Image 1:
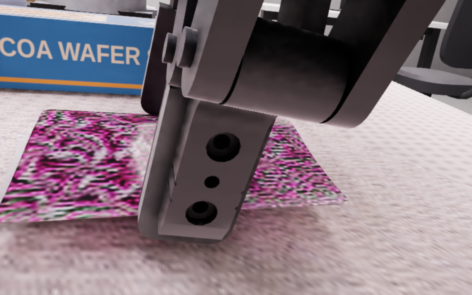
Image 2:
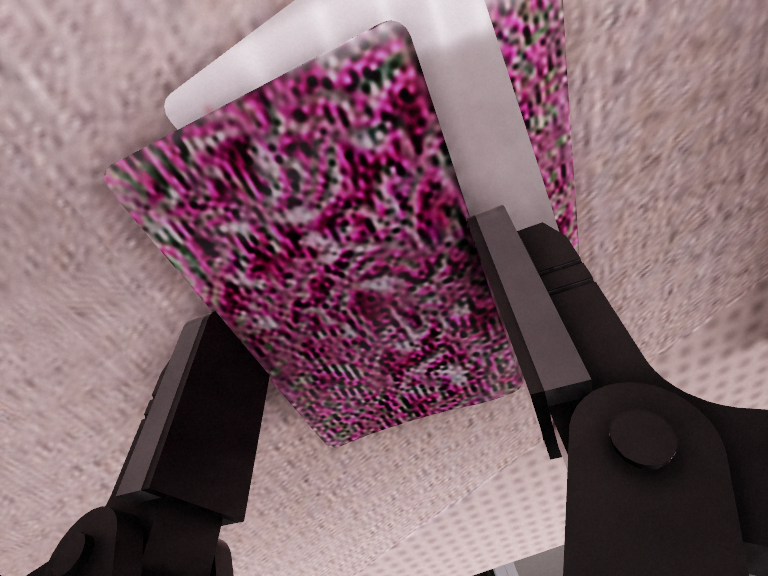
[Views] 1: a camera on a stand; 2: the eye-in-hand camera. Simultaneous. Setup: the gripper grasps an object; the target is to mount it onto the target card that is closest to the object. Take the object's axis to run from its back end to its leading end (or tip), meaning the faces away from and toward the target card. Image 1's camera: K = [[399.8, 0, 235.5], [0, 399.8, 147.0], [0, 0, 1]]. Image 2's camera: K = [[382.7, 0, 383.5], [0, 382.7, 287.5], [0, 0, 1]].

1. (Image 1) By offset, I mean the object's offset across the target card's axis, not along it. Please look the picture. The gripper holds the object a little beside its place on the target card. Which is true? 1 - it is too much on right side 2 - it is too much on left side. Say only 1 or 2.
1
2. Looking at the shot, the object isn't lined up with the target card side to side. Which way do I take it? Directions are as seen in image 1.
Left
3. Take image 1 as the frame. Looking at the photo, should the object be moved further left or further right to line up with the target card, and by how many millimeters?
Further left, 9 mm
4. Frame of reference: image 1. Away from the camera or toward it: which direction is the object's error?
Toward the camera.
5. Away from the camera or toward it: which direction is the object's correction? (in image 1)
Away from the camera.
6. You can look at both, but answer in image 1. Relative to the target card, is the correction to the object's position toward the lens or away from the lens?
Away from the lens
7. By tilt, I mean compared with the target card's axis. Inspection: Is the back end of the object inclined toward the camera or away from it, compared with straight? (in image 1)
The back end is inclined 8° toward the camera.
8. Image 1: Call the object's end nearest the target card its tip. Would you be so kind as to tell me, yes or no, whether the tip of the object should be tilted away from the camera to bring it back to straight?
No
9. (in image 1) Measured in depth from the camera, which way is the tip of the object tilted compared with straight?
Away from the camera
